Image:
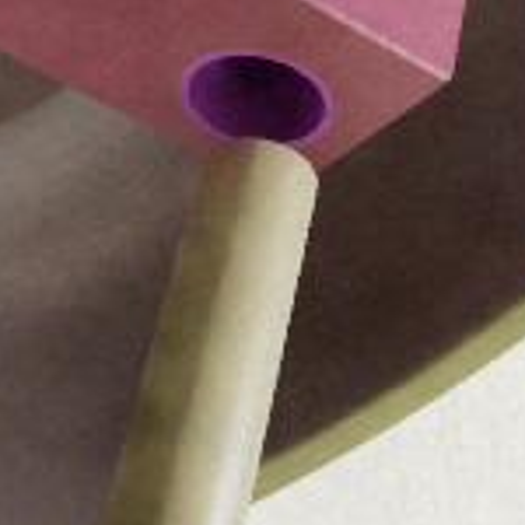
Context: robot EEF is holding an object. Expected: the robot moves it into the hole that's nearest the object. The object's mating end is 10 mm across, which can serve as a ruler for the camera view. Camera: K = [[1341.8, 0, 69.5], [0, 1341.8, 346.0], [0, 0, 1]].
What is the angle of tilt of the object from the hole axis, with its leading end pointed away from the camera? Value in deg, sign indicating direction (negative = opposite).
+7
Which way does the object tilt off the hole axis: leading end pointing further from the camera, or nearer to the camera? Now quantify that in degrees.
Further, 7 deg
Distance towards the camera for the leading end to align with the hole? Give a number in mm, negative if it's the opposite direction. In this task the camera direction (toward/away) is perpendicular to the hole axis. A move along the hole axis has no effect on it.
+3.9
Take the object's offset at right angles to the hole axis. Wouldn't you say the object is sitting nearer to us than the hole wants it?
No
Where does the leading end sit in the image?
(258, 178)
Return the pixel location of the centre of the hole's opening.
(255, 101)
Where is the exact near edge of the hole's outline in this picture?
(265, 58)
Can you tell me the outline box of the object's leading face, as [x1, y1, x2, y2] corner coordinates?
[201, 138, 317, 216]
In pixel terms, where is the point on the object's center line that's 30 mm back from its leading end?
(184, 481)
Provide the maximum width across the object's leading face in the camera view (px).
117 px
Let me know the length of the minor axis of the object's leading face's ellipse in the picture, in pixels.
76 px
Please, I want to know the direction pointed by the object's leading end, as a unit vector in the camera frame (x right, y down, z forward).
[0.26, -0.81, 0.52]
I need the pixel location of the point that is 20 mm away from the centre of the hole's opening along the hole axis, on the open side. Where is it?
(204, 303)
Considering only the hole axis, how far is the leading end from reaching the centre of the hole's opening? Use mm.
4.9 mm
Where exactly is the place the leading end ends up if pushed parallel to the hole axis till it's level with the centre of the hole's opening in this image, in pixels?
(269, 132)
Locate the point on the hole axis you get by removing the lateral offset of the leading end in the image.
(243, 148)
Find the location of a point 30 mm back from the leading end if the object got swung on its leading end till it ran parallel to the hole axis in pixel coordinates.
(180, 500)
